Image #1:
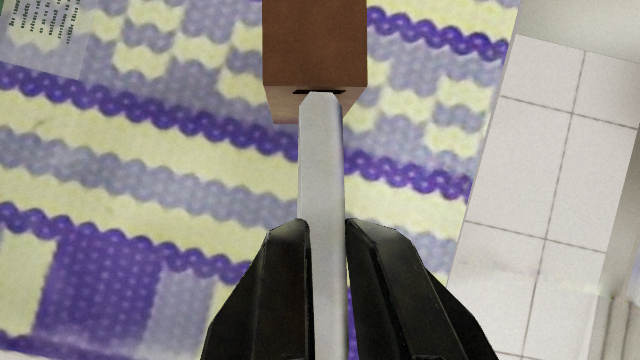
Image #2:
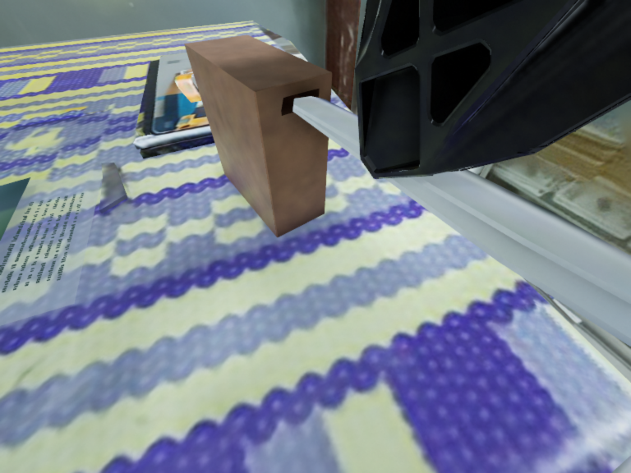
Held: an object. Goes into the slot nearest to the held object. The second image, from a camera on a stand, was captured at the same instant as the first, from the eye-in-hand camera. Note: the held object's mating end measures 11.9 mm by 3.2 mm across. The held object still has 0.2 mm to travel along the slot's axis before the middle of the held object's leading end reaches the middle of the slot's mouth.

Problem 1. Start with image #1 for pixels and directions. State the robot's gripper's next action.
Twist the object 5 degrees counterclockwise, as seen from its tail end. Then guide it straight in.

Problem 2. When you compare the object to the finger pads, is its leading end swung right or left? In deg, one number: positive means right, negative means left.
0

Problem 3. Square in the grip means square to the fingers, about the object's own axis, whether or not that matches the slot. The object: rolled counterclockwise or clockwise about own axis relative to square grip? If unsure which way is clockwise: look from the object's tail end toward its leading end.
Clockwise

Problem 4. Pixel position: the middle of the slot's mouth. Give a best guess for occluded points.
(318, 92)

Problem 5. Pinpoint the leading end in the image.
(320, 92)

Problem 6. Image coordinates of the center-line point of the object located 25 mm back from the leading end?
(321, 190)

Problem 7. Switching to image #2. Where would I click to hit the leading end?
(302, 100)

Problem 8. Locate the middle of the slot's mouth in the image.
(300, 101)

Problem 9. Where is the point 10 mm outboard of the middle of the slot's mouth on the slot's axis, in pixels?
(321, 114)

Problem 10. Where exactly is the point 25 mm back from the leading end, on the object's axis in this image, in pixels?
(360, 136)

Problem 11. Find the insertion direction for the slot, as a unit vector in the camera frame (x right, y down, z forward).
[-0.59, -0.62, 0.52]

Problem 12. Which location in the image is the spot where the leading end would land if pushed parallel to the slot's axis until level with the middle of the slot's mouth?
(301, 100)

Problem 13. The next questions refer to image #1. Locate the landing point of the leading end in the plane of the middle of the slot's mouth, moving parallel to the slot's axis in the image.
(320, 91)
